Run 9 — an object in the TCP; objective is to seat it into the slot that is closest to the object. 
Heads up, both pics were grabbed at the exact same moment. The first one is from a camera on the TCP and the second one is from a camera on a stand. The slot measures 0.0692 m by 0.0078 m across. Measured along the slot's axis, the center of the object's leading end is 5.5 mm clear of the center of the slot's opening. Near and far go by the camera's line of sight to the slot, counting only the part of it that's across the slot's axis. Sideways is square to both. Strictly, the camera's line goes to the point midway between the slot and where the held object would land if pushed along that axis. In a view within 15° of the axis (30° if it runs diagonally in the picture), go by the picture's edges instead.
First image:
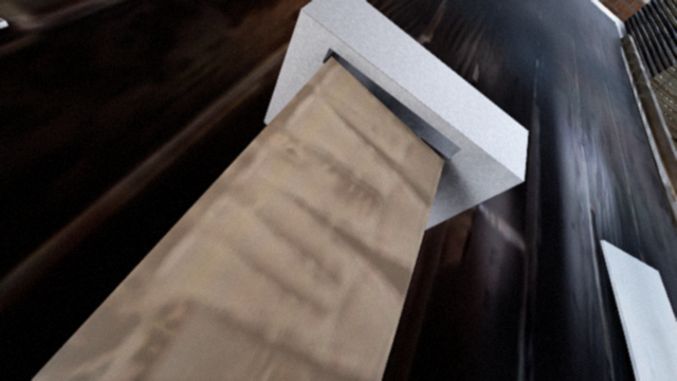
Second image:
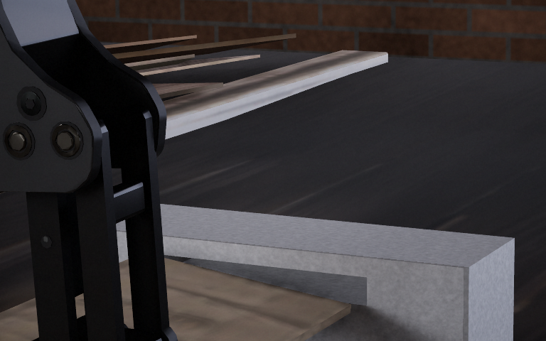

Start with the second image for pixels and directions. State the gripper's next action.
Twist the object 7° counterclockwise, as seen from its rear end. Then guide it straight in.
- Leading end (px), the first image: (389, 113)
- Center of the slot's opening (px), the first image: (392, 106)
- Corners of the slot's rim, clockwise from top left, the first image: (329, 47), (462, 149), (449, 158), (322, 62)
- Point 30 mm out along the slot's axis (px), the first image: (366, 150)
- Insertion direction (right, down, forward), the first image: [0.42, -0.70, 0.58]
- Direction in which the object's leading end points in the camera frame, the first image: [0.40, -0.71, 0.59]
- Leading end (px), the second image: (244, 281)
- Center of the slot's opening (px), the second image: (252, 278)
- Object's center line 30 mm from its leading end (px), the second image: (192, 308)
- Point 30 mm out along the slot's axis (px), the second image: (199, 304)
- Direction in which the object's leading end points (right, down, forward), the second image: [0.43, -0.17, 0.89]
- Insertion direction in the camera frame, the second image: [0.45, -0.18, 0.88]
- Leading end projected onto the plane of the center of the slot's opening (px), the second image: (253, 277)
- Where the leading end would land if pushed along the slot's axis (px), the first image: (393, 106)
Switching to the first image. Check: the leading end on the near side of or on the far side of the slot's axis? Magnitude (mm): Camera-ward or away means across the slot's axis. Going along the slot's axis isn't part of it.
Near side, 0.3 mm
